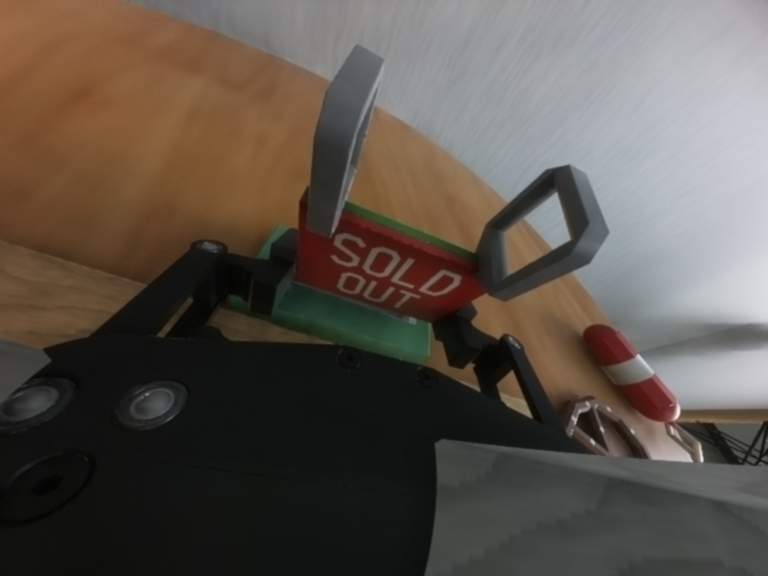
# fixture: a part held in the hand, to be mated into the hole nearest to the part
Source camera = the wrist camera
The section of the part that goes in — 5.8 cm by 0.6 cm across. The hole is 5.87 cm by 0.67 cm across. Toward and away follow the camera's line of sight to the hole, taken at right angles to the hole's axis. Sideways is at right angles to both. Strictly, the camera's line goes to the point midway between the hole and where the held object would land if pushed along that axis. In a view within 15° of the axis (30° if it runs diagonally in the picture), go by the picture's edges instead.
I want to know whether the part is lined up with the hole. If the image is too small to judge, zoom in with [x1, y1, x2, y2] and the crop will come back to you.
[210, 0, 570, 360]
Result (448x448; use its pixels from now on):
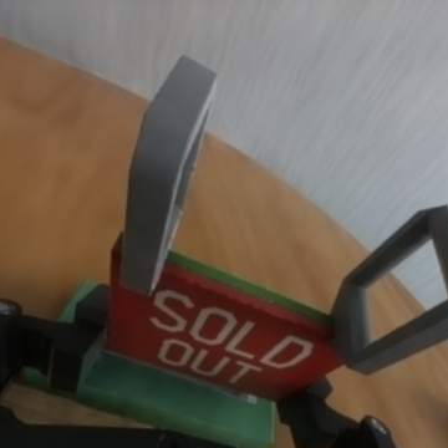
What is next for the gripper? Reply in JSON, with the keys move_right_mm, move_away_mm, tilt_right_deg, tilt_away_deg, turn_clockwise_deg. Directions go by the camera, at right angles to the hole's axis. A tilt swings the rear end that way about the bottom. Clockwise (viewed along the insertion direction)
{"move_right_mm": -7.3, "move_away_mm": 2.0, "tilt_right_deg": 0, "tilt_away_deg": 9, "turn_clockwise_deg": 1}
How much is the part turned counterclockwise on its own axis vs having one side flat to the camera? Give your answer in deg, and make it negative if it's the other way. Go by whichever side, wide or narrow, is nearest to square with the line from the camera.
21.9
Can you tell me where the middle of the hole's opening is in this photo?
(175, 367)
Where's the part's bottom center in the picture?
(198, 370)
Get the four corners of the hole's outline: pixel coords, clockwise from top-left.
(96, 330), (249, 385), (247, 400), (88, 345)
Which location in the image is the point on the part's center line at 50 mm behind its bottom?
(275, 269)
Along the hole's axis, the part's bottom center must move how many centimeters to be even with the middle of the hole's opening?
0.8 cm
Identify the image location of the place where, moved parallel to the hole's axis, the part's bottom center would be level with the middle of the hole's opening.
(190, 382)
